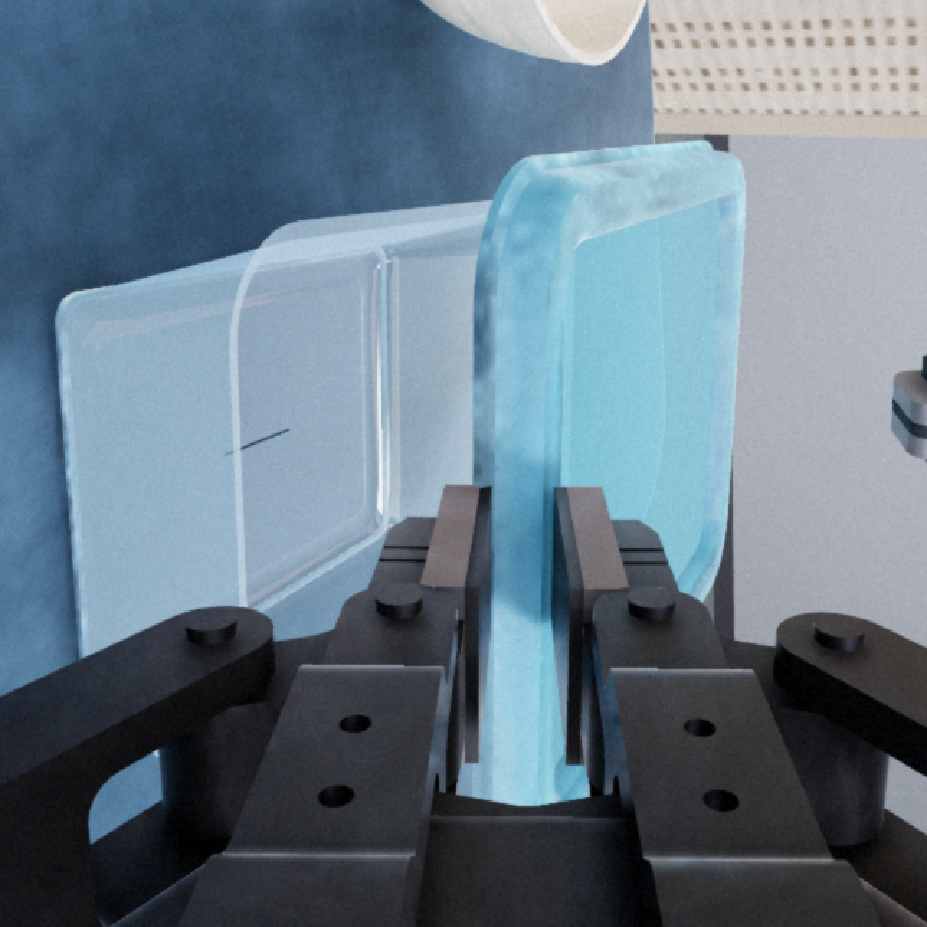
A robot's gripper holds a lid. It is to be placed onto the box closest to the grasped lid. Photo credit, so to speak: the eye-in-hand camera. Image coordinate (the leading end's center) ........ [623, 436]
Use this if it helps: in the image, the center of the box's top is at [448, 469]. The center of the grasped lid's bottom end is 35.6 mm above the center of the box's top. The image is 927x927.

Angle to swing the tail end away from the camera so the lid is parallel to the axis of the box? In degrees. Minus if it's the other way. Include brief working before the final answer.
Leading end at [623, 436]
10 mm back along its center line: [671, 442]
If it were straight, that would be at [671, 442]
The difference has a component of 0.3 px away from the camera
At about 1.3 px/mm, that's 0.3 / 1.3 = 0.2 mm
Its tail end leans asin(0.2 / 10) = 1° that way, so its leading end points toward the camera
Final answer: -1

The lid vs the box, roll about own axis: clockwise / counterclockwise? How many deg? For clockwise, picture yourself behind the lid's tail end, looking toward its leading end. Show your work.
Across its leading end, its midline runs from [614, 692] to [633, 146]
Matched to the box, that would run from [612, 695] to [635, 146]
So it's rolled about 1° counterclockwise
Final answer: counterclockwise, 1 degree

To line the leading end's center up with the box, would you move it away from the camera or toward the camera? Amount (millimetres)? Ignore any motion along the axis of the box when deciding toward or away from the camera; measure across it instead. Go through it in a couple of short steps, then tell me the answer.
Leading end at [623, 436], box at [448, 469]
Gap along the axis ≈ 35.6 mm
Pushed straight on, it lands at [465, 416]
Its miss has a component of 8.5 px away from the camera
Scale that way ≈ 2.04 px/mm
Offset = 8.5 / 2.04 = 4.2 mm
Final answer: toward, 4.2 mm

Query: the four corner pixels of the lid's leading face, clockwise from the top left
[473, 161], [717, 138], [694, 566], [471, 916]

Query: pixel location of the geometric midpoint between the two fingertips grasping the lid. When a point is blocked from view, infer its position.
[522, 569]

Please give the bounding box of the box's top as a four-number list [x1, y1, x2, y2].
[218, 189, 576, 914]

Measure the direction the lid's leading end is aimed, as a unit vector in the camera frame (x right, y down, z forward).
[-0.93, -0.10, 0.37]

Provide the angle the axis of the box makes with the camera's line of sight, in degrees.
64 degrees

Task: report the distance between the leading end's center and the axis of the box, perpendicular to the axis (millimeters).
12.5 mm
